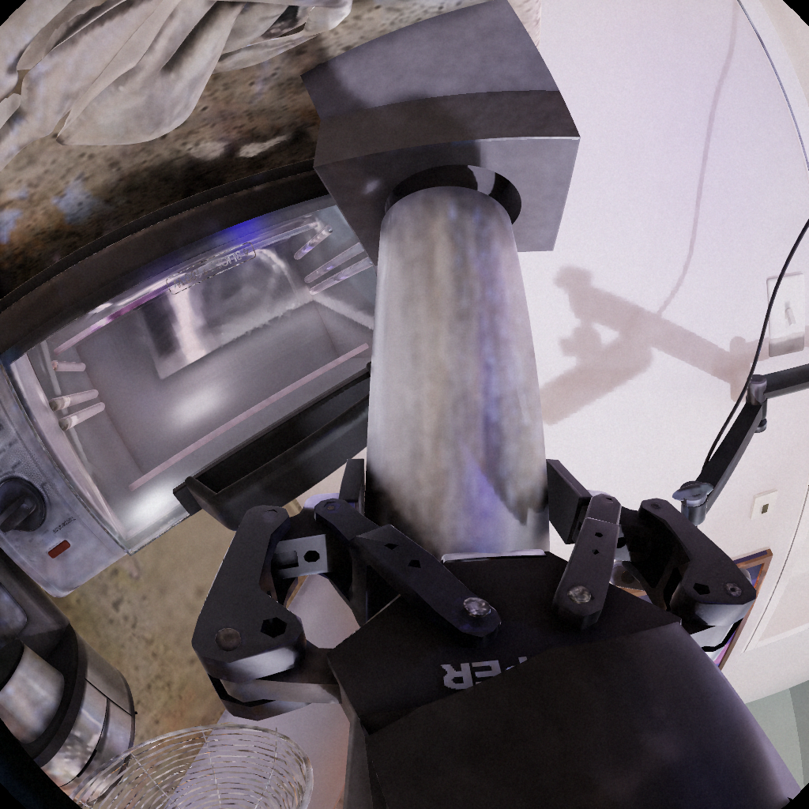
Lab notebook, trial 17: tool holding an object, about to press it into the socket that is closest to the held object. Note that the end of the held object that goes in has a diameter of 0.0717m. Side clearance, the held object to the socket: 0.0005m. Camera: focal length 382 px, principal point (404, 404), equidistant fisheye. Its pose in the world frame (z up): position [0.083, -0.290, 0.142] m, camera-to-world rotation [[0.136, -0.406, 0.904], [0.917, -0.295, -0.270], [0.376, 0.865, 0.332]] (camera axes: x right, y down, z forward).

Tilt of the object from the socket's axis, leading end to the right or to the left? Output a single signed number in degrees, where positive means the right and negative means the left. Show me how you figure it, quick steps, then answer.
Leading end at (446, 231)
50 mm back along its center line: (451, 311)
If it were straight, that would be at (452, 314)
The difference has a component of 1.2 px to the left
At about 2.06 px/mm, that's 1.2 / 2.06 = 0.6 mm
Its back end leans asin(0.6 / 50) = 1° that way, so its leading end points to the right
So: 1
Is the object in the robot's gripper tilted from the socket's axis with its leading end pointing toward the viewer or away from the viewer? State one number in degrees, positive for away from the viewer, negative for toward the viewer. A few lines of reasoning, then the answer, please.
If it were straight, the object would be seen about 55° from end-on
It's seen about 50° from end-on
Its back end leans 55 - 50 = 5° toward the viewer, so its leading end points away from the viewer
So: 5
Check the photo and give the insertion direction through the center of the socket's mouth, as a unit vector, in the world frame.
[0.54, 0.23, -0.81]
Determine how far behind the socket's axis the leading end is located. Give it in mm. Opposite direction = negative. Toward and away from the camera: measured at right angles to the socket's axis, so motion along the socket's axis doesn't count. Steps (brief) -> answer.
Leading end at (446, 231), socket at (453, 210)
Gap along the axis ≈ 8.1 mm
Pushed straight in, it lands at (445, 219)
Its miss has a component of 7.8 px away from the viewer
Scale that way ≈ 1.07 px/mm
Offset = 7.8 / 1.07 = 7.3 mm
So: 7.3
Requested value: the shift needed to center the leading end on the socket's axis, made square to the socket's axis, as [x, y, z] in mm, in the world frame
[-6.1, 6.0, -2.3]
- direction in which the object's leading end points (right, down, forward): [0.00, -0.97, 0.24]
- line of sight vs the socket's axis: 52°
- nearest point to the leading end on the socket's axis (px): (454, 222)
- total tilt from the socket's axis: 5°
